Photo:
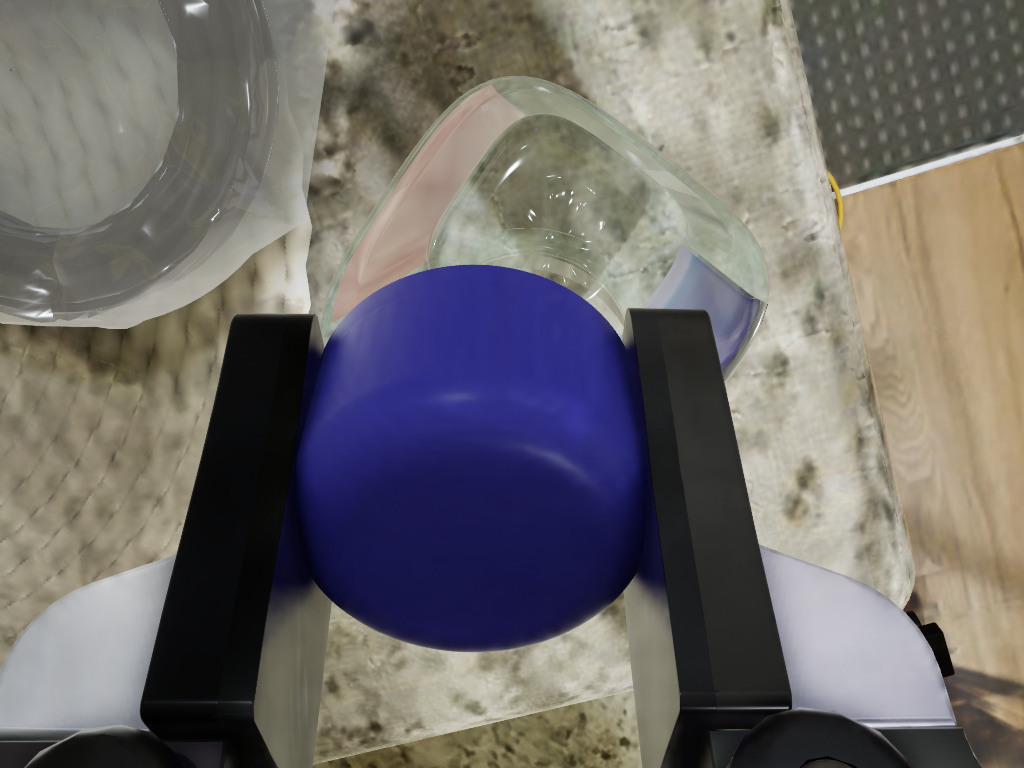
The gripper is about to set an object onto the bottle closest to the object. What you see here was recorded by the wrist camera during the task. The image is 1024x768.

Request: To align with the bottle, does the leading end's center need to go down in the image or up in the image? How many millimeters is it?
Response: 0.5 mm down
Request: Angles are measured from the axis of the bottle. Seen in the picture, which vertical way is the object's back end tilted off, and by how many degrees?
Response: Down, 22°
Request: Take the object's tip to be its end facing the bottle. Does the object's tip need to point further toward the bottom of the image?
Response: Yes
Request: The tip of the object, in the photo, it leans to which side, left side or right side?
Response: left
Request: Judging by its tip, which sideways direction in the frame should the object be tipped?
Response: Right
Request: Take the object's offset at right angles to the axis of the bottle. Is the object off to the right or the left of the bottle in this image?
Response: The left
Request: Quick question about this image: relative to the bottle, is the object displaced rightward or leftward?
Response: It's displaced leftward.
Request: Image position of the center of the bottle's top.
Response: (520, 385)
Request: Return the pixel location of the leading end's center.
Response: (476, 403)
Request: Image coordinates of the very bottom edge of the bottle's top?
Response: (520, 496)
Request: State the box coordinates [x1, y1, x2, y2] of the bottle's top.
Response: [405, 267, 639, 495]
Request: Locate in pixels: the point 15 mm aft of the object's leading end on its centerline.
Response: (473, 511)
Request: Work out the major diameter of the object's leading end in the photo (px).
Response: 320
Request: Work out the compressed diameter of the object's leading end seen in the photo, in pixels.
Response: 253
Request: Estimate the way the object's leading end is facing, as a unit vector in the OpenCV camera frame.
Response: [-0.01, -0.59, 0.81]
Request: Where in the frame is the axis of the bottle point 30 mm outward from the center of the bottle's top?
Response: (495, 483)
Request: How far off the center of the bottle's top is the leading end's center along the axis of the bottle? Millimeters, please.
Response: Hard to tell from nearly end-on: about 2 to 13 mm. A look from the side would help.
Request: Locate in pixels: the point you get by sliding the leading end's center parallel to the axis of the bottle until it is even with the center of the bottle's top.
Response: (486, 380)
